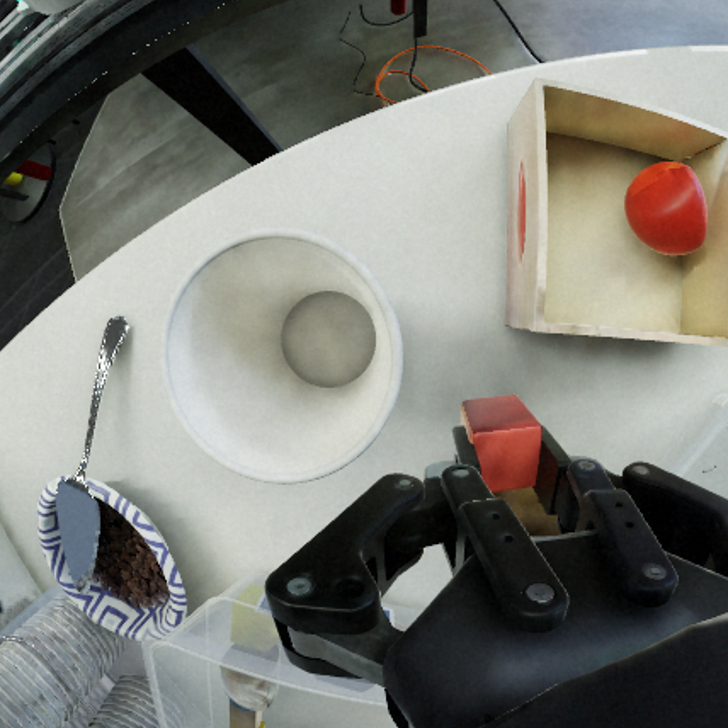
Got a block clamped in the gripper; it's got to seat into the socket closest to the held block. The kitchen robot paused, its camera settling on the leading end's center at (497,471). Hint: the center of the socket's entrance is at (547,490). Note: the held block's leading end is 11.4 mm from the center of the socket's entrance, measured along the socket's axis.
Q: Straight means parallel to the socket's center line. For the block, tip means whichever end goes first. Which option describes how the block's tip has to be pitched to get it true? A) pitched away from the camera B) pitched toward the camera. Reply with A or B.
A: B

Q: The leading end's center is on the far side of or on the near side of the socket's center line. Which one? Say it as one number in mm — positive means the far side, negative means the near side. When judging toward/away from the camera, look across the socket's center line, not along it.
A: -10.8

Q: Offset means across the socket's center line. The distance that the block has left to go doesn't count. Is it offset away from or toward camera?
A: Toward

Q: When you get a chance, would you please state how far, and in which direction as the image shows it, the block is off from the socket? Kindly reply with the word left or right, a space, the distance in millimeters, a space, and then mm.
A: left 23.2 mm

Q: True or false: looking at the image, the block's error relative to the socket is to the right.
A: False

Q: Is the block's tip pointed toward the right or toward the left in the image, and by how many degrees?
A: Toward the right, 3°

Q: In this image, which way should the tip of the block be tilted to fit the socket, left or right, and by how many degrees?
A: Left, 3 degrees

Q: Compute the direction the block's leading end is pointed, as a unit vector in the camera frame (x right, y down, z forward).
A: [0.06, 0.96, 0.27]

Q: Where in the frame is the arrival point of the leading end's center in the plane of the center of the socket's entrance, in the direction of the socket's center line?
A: (494,495)

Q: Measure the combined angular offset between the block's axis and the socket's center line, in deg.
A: 8
